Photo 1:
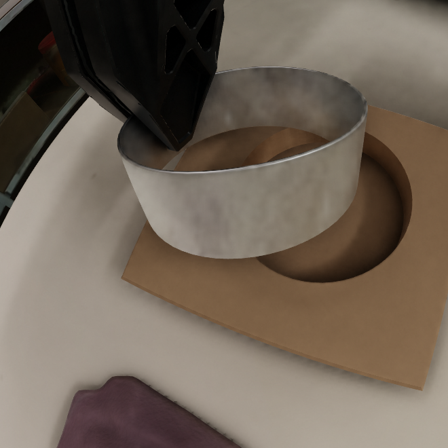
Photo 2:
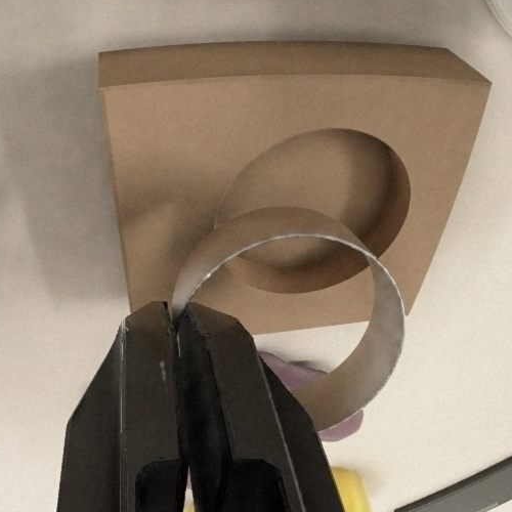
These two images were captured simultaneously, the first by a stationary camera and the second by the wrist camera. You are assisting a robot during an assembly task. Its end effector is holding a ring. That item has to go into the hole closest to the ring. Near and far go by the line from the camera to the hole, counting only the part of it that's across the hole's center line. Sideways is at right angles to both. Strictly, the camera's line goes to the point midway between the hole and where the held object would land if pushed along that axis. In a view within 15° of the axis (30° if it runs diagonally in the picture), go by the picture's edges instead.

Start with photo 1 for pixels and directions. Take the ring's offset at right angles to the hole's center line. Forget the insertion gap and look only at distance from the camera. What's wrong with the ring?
Too close to the camera.

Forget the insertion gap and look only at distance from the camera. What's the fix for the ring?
Move it away from the camera.

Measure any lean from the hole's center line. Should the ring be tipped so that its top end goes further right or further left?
left

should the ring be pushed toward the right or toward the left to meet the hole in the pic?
toward the right

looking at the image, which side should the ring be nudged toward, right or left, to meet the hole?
right

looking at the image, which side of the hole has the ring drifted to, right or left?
left

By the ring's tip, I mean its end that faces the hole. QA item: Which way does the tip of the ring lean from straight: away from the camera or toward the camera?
The tip leans 21.2° toward the camera.

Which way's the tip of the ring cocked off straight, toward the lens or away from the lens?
Toward
